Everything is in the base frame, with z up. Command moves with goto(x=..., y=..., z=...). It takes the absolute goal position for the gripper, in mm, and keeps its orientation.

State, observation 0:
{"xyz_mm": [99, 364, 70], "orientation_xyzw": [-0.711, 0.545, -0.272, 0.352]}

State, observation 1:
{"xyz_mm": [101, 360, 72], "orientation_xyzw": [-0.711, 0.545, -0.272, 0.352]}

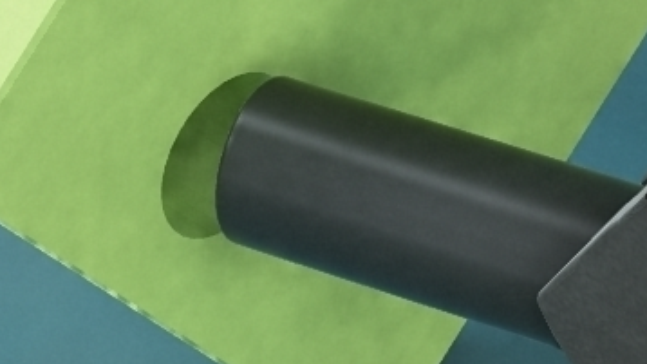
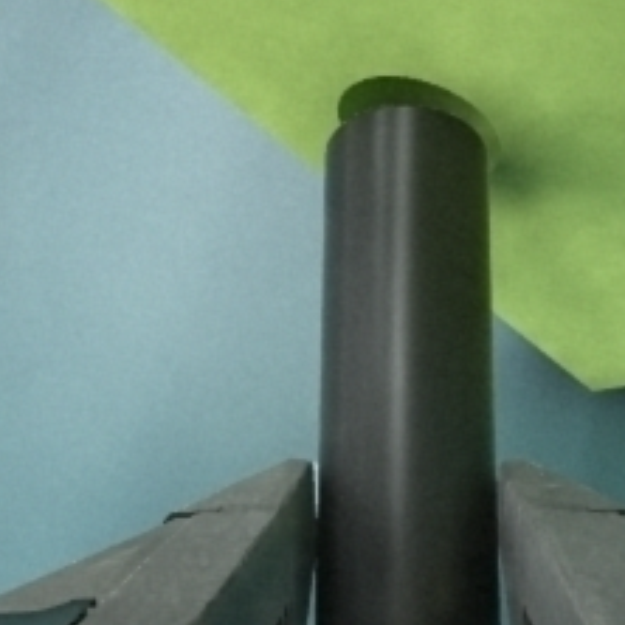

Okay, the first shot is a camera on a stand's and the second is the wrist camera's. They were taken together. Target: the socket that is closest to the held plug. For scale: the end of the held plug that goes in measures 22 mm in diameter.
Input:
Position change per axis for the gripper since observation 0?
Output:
[2, -4, 2]
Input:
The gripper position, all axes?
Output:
[101, 360, 72]
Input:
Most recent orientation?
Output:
[-0.711, 0.545, -0.272, 0.352]
